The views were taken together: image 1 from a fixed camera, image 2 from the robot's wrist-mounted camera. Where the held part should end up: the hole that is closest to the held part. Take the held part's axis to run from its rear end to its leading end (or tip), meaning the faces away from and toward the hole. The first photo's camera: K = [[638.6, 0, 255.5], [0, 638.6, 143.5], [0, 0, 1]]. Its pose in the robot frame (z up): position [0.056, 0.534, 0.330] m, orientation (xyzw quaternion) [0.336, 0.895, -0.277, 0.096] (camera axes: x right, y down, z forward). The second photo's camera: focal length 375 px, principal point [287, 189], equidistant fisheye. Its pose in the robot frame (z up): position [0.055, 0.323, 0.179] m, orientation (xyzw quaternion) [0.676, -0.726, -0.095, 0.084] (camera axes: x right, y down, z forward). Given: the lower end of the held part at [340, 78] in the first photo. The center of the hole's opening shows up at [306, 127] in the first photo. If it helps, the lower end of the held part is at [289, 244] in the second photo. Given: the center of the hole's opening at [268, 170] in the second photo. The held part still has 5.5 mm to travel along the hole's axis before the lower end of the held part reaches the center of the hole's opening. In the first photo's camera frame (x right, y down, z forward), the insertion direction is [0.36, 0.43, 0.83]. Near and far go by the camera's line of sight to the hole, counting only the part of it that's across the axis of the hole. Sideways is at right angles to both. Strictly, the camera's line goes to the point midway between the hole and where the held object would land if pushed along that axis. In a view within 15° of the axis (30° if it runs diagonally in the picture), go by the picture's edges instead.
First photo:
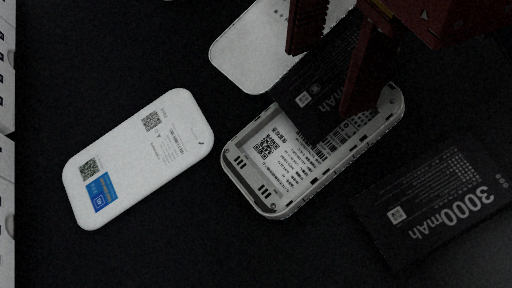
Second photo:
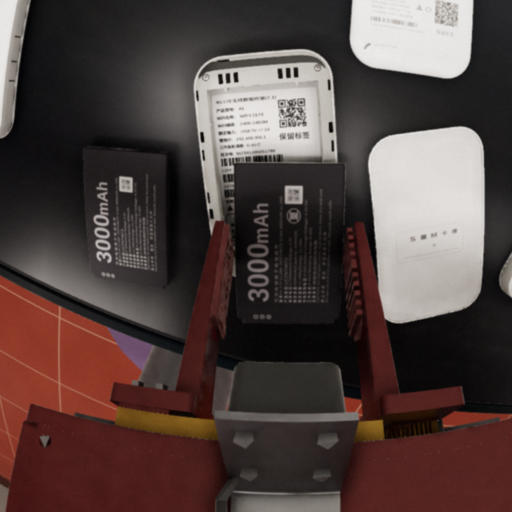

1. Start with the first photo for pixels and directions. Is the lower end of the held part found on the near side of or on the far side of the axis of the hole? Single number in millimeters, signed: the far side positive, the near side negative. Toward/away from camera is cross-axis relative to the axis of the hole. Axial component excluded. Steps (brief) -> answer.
The first photo: leading end at [340, 78], hole at [306, 127]
The second photo: leading end at [289, 244], hole at [268, 170]
Let g be the gap along the axis, d the offset away from the first photo's camera, and s the offset to the right in the first photo
s ≈ 31.3 mm
In the first photo it looks 13.2 mm out along the axis: 0.54 g + 0.84 d - 0.07 s = 13.2
In the second photo it looks 17.6 mm across the axis (right is positive): 1.0 d + 0.1 s = 17.6
Solving: g = 6.0 mm, d = 14.5 mm
So: +14.5
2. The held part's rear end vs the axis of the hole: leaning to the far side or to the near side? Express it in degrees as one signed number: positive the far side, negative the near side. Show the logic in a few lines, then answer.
Leading end at [340, 78]
10 mm back along its center line: [334, 71]
If it were straight, that would be at [336, 69]
The difference has a component of 0.2 px to the near side
At about 1.42 px/mm, that's 0.2 / 1.42 = 0.1 mm
Its rear end leans asin(0.1 / 10) = 1° that way, so its leading end points to the far side
So: -1
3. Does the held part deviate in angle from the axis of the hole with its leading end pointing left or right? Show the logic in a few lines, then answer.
Leading end at [340, 78]
10 mm back along its center line: [334, 71]
If it were straight, that would be at [336, 69]
The difference has a component of 2.3 px left
At about 1.77 px/mm, that's 2.3 / 1.77 = 1.3 mm
Its rear end leans asin(1.3 / 10) = 7° that way, so its leading end points right
So: right
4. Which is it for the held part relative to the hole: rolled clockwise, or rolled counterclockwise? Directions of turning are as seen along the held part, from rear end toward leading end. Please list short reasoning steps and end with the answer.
Across its leading end, its midline runs from [292, 121] to [390, 35]
Matched to the hole, that would run from [294, 124] to [387, 32]
So it's rolled about 5° clockwise
So: clockwise
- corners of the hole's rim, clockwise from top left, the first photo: [233, 144], [330, 61], [384, 109], [280, 199]
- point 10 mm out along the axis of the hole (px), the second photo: [267, 175]
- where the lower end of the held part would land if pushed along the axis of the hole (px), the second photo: [289, 240]
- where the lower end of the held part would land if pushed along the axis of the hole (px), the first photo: [342, 83]
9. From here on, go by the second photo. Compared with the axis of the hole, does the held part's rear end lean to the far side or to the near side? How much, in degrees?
near side, 7°
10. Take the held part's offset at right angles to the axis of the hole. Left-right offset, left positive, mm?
-12.2 mm
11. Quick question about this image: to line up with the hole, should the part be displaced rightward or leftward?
It should be displaced leftward.
